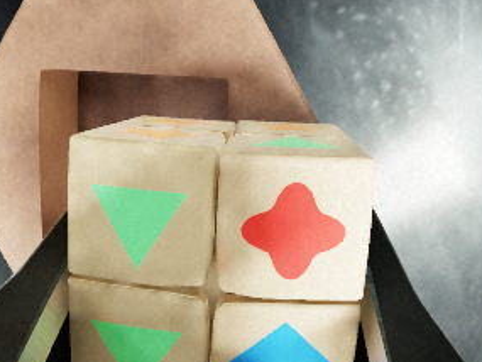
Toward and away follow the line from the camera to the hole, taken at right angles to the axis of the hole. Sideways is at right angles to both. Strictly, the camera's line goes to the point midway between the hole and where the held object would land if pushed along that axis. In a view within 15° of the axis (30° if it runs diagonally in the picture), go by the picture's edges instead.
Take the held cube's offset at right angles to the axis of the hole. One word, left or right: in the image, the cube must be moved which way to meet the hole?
left

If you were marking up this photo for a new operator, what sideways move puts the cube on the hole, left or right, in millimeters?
Left, 28.9 mm

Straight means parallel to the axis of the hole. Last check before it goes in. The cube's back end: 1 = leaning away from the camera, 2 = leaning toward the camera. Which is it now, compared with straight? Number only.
2
